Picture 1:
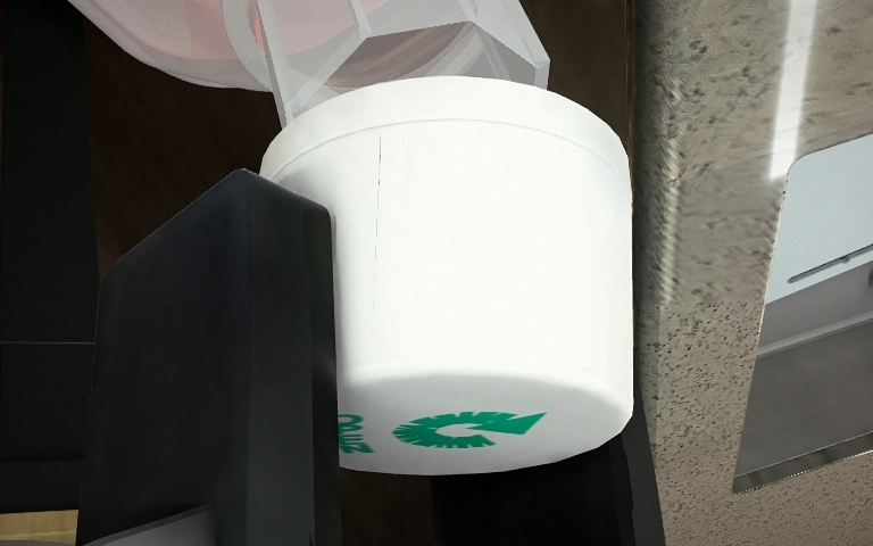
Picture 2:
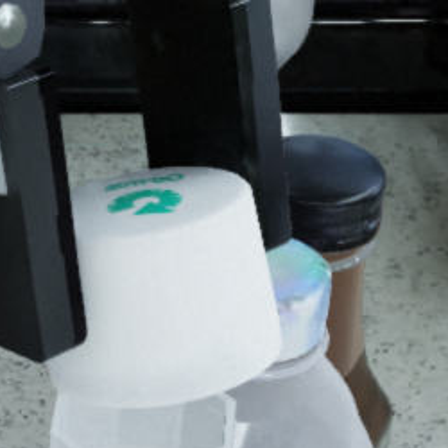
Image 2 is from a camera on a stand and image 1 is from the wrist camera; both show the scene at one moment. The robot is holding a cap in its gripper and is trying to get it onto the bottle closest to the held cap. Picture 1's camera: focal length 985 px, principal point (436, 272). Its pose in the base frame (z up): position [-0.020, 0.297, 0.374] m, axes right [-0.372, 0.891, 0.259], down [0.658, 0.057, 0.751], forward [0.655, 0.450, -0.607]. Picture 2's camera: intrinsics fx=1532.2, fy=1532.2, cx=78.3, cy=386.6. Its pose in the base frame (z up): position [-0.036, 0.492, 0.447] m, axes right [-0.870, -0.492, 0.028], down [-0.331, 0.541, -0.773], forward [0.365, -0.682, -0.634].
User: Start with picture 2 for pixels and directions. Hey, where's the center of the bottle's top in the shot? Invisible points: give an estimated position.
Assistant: (144, 416)

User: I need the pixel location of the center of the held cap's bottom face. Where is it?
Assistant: (165, 358)

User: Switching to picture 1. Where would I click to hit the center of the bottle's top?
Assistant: (421, 125)

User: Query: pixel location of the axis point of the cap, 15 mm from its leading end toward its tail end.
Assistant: (446, 338)

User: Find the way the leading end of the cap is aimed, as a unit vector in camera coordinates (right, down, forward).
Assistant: [-0.02, -0.91, 0.42]

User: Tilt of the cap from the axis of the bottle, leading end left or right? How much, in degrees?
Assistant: 17 degrees right

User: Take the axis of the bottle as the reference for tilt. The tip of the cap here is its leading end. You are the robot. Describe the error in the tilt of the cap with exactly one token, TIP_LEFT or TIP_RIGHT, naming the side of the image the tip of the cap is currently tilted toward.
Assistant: TIP_RIGHT

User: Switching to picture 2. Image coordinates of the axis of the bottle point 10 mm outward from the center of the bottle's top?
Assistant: (148, 361)

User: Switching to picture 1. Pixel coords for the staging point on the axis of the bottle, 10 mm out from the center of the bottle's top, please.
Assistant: (448, 196)

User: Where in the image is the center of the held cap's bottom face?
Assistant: (443, 183)

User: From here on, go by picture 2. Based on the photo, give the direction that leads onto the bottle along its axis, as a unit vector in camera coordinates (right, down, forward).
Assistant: [-0.03, 0.77, 0.63]

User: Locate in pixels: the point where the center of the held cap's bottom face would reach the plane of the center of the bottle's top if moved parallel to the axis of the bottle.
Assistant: (160, 415)

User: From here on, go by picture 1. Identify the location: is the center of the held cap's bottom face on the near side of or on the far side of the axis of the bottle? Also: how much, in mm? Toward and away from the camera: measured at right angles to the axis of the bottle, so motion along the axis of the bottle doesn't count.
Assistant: 2.3 mm to the near side

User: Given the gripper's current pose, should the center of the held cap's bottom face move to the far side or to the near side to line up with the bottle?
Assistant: Far side

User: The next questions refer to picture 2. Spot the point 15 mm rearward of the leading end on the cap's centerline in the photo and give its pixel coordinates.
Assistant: (147, 258)

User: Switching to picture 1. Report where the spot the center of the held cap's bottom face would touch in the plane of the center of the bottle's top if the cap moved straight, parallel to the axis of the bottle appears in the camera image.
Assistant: (415, 108)

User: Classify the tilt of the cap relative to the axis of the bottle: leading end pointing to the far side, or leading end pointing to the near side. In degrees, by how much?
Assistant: 10 degrees to the near side

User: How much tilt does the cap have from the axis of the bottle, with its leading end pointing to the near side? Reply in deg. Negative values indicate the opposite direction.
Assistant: 10

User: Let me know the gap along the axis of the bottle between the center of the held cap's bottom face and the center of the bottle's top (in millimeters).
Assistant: 10.4
